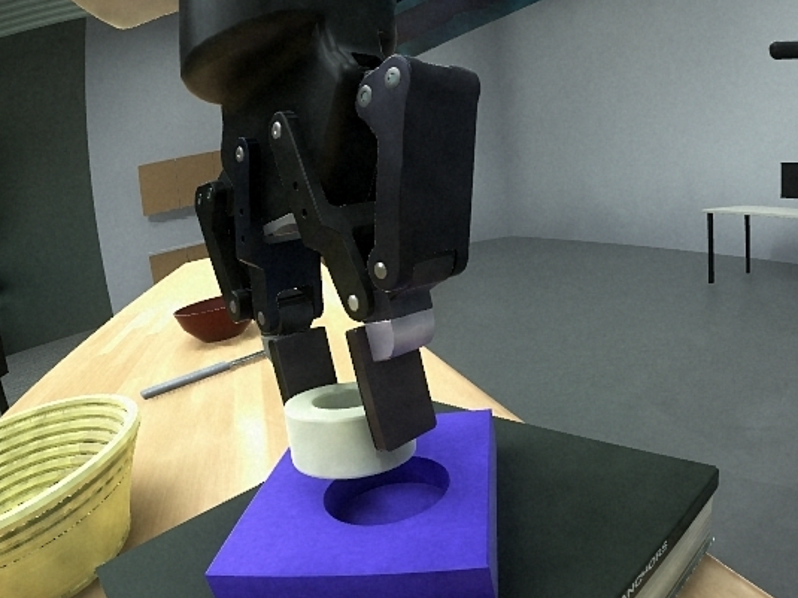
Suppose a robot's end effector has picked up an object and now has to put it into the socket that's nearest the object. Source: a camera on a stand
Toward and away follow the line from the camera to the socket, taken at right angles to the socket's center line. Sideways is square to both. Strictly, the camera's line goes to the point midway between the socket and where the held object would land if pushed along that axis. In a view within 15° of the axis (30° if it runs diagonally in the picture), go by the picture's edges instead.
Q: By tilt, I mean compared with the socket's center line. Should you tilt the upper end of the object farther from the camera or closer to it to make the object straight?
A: closer
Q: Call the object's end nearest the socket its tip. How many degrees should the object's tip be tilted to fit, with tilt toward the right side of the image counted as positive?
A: 5.1°
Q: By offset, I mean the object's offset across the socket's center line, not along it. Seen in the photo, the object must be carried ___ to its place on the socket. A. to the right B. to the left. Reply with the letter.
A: A
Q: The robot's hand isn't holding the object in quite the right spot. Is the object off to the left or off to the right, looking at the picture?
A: It's off to the left.
